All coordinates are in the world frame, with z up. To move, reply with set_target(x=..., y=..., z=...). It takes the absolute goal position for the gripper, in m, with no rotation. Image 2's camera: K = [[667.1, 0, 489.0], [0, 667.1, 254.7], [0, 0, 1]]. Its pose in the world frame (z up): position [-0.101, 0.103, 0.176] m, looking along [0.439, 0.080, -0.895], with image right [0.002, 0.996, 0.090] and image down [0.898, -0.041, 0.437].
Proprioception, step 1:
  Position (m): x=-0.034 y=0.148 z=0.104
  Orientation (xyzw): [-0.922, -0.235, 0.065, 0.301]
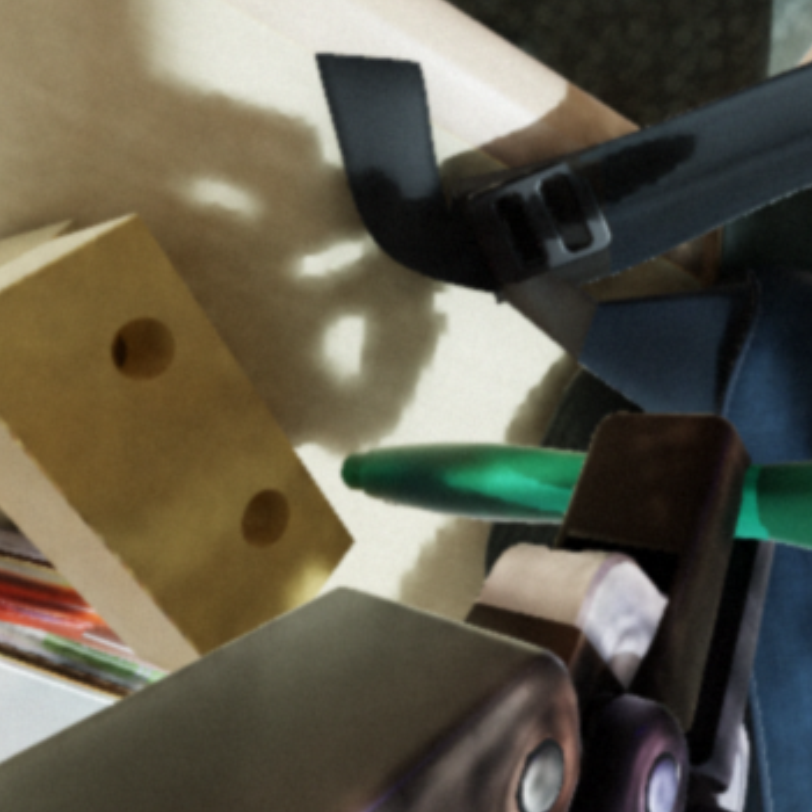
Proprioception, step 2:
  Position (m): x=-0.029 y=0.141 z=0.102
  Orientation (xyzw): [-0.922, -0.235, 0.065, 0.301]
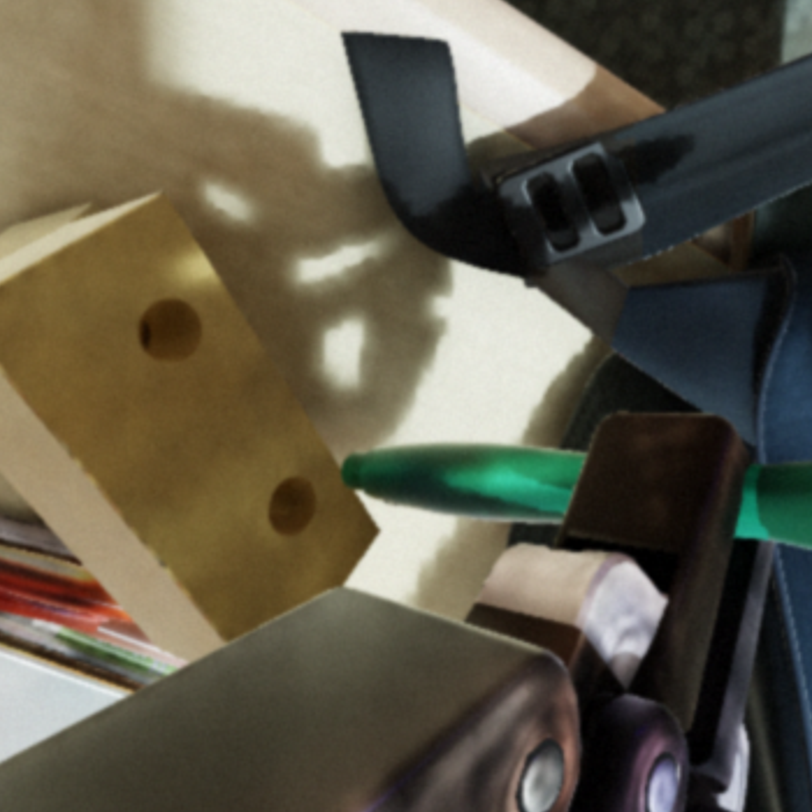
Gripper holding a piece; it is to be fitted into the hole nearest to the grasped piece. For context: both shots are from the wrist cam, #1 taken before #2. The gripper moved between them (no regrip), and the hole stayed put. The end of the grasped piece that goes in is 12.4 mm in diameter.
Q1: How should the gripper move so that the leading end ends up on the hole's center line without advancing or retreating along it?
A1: set_target(x=-0.021, y=0.142, z=0.107)
